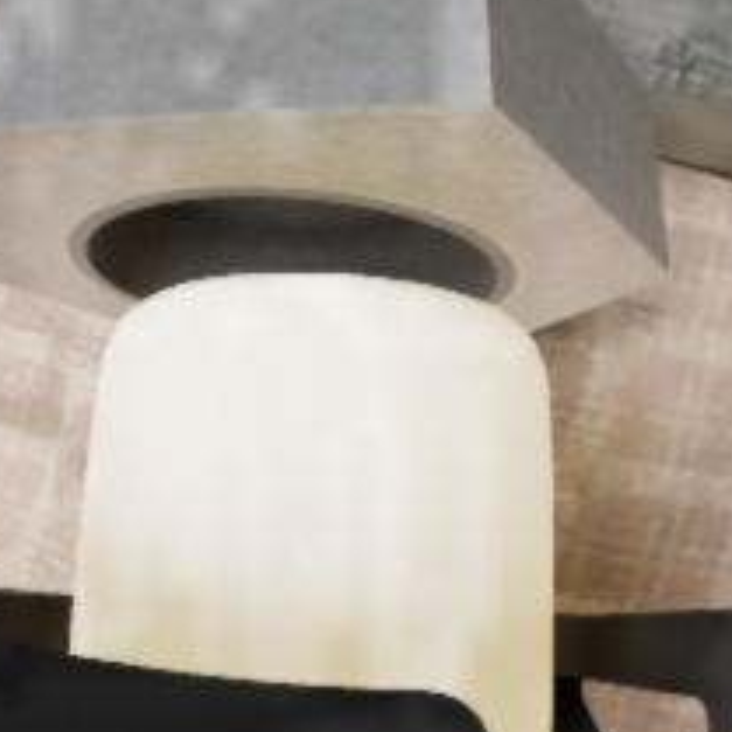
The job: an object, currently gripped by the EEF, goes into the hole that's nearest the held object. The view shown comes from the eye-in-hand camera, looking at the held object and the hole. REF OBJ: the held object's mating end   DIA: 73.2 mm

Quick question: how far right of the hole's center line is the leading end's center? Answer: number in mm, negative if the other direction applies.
+7.0
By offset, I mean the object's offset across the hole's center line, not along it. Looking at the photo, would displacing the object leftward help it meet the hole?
Yes
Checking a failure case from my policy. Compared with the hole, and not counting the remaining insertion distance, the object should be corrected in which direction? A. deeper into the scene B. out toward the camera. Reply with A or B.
A
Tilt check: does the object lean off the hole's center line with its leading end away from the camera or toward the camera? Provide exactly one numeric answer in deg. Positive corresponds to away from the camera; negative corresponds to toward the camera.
+2
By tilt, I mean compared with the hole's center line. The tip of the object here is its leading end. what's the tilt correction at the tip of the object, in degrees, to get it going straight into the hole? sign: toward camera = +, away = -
+2°
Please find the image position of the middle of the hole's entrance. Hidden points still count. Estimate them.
(290, 280)
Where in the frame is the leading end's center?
(326, 335)
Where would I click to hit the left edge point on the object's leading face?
(134, 322)
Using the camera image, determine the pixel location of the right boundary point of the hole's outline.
(492, 293)
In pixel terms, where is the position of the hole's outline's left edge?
(91, 265)
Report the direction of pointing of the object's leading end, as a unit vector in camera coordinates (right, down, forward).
[0.04, -0.91, 0.41]
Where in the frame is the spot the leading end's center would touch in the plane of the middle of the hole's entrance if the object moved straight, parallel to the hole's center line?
(331, 255)
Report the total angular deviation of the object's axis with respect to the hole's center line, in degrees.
2°
